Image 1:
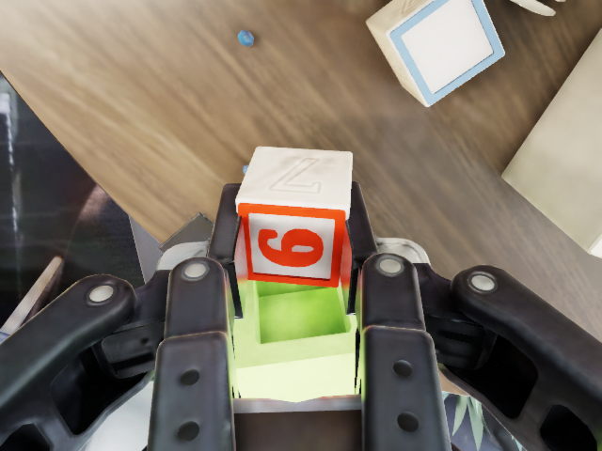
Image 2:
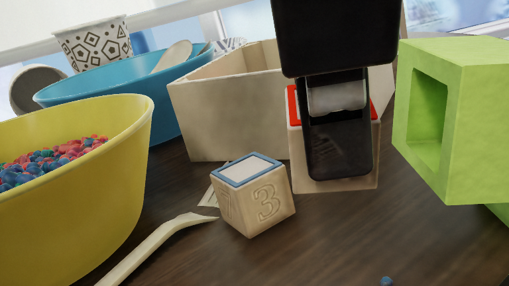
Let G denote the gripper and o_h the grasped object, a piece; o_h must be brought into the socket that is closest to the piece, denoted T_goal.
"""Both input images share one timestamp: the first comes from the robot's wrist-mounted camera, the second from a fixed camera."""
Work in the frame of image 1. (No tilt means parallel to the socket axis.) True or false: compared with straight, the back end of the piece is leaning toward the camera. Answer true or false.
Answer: false
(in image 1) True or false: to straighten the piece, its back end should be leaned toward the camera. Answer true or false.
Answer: true
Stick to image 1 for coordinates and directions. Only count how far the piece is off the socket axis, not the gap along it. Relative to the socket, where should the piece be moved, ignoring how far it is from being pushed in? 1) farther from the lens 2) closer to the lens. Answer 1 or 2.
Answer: 2
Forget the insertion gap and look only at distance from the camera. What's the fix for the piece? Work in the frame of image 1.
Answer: Move it toward the camera.
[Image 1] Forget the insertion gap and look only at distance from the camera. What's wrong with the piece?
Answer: Too far from the camera.
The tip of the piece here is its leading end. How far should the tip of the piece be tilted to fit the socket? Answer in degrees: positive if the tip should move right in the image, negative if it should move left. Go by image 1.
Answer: +4.1°
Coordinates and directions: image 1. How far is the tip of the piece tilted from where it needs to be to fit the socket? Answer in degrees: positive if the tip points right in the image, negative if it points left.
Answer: -4.1°
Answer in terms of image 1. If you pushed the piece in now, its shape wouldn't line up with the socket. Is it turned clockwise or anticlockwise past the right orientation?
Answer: It's turned clockwise past it.
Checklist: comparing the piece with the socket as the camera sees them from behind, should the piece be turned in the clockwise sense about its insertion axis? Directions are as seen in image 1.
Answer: No
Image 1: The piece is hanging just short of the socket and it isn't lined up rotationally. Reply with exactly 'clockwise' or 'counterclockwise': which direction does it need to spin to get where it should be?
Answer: counterclockwise
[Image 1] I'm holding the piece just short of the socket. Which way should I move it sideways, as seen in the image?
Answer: Left.
